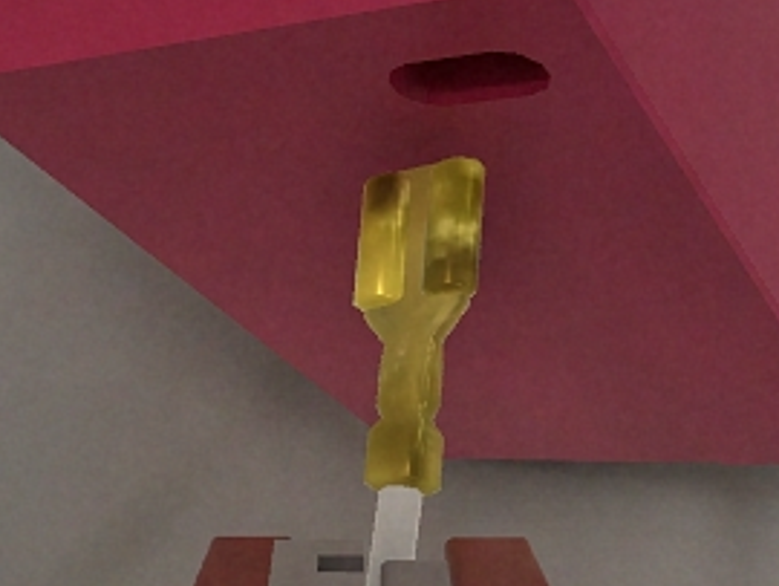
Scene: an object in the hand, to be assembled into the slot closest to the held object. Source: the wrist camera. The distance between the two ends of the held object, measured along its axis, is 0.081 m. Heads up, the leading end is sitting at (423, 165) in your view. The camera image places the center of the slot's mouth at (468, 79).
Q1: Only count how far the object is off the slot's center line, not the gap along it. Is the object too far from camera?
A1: Yes

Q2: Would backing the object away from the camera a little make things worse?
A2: Yes

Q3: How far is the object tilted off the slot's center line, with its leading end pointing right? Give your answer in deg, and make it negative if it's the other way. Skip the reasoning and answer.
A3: -10

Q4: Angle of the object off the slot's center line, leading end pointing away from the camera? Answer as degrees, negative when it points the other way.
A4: 1

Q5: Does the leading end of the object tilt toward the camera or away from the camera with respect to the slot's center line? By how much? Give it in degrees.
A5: away, 1°
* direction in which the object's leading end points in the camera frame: [0.05, -0.97, 0.24]
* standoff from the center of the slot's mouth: 2 mm
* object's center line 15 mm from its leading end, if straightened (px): (365, 423)
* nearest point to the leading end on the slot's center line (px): (461, 107)
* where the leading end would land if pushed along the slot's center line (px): (429, 139)
